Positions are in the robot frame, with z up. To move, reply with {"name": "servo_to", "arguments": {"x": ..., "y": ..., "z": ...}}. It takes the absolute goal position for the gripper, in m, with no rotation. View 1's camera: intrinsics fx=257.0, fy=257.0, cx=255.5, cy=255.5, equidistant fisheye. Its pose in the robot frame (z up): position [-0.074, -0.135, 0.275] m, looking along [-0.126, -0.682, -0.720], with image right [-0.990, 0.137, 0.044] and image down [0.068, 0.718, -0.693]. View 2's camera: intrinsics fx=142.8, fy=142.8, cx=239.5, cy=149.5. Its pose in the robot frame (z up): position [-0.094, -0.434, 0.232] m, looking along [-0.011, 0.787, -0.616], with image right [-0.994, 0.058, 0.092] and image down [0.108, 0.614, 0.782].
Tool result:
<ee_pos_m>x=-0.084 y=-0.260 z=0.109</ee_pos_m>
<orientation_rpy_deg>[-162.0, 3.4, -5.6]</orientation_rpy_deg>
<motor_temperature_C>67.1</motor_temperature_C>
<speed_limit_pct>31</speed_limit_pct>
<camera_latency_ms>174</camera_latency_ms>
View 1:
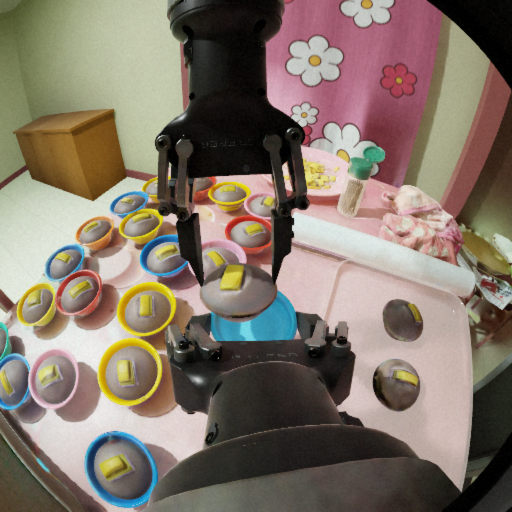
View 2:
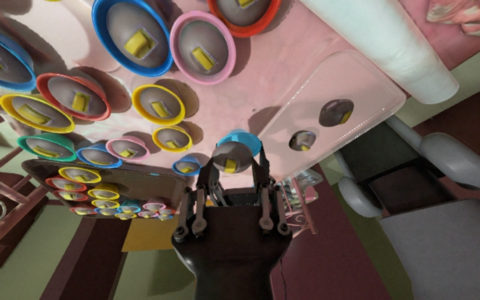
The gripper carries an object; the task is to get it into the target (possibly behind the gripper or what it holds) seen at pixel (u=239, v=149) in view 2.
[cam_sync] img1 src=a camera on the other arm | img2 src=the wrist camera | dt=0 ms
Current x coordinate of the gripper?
-0.084 m

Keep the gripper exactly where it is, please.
{"name": "servo_to", "arguments": {"x": -0.084, "y": -0.260, "z": 0.109}}

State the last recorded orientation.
[-162.0, 3.4, -5.6]
